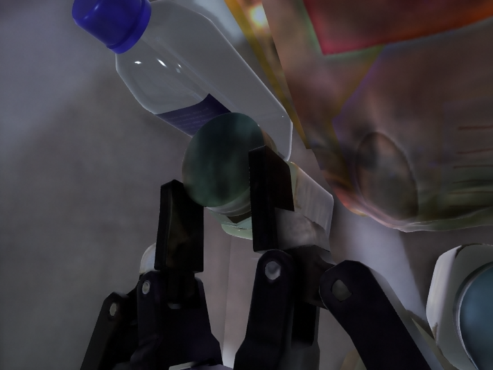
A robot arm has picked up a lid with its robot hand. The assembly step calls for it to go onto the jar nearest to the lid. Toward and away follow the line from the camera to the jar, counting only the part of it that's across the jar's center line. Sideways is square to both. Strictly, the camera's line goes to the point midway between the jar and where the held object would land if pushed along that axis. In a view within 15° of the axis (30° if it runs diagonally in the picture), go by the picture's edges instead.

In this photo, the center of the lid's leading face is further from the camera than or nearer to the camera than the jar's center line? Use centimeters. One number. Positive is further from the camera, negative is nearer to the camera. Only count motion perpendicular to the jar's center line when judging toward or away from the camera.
-0.4

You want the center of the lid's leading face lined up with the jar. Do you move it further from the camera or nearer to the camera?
further

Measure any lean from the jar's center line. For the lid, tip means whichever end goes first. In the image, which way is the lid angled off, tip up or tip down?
Tip down

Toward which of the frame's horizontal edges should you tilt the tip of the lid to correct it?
Toward the top edge

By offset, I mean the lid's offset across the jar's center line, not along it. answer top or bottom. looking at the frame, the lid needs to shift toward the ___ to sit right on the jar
bottom

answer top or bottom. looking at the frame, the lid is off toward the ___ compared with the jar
top

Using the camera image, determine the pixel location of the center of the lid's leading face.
x=236, y=170

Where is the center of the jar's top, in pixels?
x=235, y=188

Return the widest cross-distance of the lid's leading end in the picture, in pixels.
94 px

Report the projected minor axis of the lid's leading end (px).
73 px

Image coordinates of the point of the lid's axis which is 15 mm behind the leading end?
x=218, y=158

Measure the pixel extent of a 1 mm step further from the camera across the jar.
1.5

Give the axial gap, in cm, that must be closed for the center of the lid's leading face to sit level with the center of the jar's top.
1.0 cm

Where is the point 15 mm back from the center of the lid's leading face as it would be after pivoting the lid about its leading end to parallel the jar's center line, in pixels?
x=218, y=160

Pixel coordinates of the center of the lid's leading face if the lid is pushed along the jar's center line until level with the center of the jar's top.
x=247, y=175

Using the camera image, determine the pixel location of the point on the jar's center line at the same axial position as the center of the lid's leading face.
x=223, y=183
